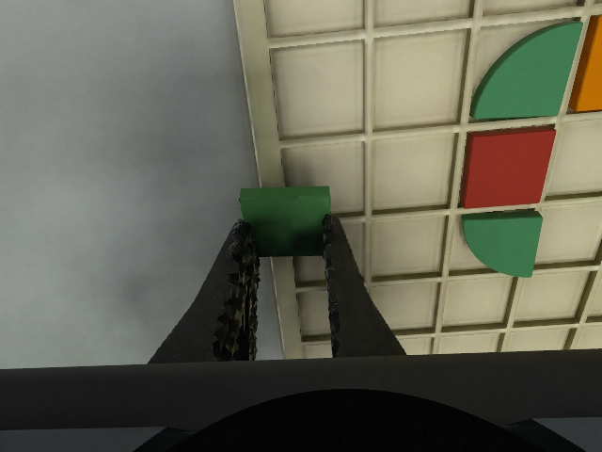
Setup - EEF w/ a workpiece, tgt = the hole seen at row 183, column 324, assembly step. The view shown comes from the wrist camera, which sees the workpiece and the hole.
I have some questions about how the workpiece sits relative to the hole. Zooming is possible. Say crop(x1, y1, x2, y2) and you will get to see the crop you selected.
crop(110, 80, 360, 330)
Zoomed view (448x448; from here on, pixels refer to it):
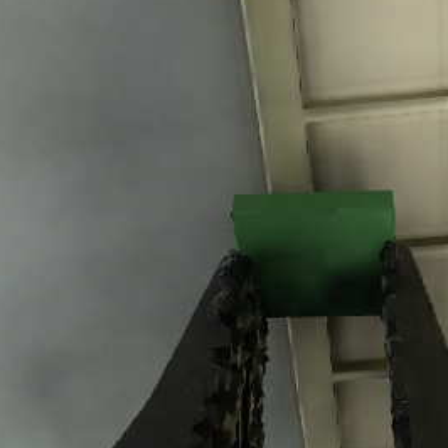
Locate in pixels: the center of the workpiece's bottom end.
(318, 248)
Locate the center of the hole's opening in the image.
(383, 186)
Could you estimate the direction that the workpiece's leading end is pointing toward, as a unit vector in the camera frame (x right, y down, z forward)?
[0.01, -0.72, 0.70]
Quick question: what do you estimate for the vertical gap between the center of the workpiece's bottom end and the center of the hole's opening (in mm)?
16 mm
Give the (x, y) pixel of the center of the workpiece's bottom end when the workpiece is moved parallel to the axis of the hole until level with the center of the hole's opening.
(320, 209)
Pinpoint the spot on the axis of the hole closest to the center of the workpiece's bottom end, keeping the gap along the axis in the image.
(388, 223)
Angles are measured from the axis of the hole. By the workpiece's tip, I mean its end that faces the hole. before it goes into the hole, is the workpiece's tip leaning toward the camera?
yes
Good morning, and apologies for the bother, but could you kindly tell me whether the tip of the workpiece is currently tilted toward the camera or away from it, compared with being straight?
Toward
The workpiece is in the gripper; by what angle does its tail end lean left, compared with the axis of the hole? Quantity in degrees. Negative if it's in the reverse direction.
1.3
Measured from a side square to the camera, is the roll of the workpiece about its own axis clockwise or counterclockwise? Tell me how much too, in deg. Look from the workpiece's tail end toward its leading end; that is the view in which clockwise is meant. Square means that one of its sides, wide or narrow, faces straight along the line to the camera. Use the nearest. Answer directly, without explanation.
Counterclockwise, 6.1°
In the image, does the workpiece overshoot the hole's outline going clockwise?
Yes.
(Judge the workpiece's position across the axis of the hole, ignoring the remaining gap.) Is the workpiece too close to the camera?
No.
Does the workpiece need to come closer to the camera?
Yes.
